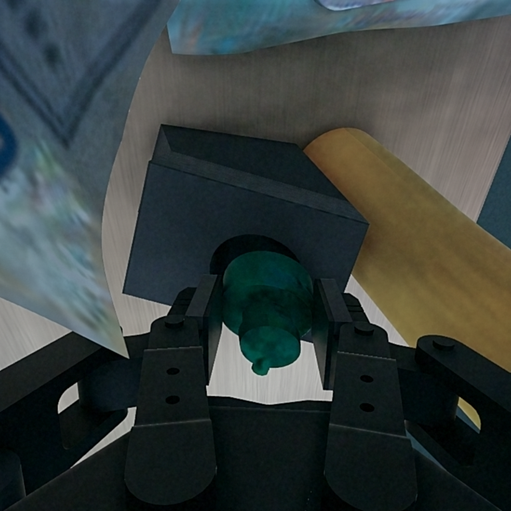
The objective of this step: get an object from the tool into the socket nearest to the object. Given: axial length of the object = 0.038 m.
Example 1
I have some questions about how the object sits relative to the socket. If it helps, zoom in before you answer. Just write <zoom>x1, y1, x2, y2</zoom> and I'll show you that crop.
<zoom>150, 170, 380, 400</zoom>
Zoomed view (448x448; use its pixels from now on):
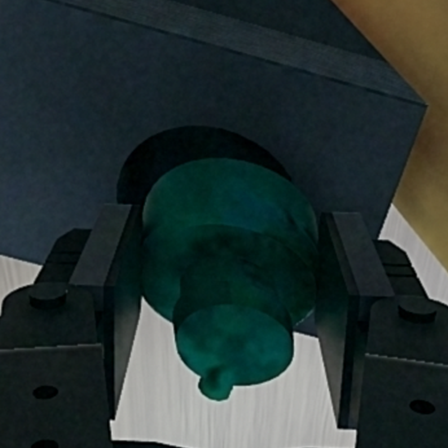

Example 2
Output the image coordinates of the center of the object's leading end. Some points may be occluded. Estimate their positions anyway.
(230,222)

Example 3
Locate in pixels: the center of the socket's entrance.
(208,202)

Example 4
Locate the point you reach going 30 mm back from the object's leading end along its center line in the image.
(233,321)

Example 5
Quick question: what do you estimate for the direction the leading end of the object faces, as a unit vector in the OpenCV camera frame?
[0.01, -0.52, 0.86]

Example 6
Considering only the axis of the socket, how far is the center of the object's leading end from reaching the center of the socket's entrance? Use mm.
5.8 mm

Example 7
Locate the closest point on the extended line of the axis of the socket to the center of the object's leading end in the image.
(207,212)

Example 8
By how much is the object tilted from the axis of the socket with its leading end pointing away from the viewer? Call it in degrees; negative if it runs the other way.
-13

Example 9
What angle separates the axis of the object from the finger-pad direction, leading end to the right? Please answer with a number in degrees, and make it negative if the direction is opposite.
-2

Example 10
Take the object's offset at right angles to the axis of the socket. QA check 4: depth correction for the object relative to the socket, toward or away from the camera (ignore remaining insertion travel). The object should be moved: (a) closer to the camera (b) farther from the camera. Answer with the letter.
a

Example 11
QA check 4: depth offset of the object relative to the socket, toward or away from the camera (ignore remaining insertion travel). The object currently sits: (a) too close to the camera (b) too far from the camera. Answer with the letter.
b

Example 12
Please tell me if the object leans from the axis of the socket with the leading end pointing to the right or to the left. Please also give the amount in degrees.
left, 1 degree

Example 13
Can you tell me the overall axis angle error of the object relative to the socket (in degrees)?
13 degrees
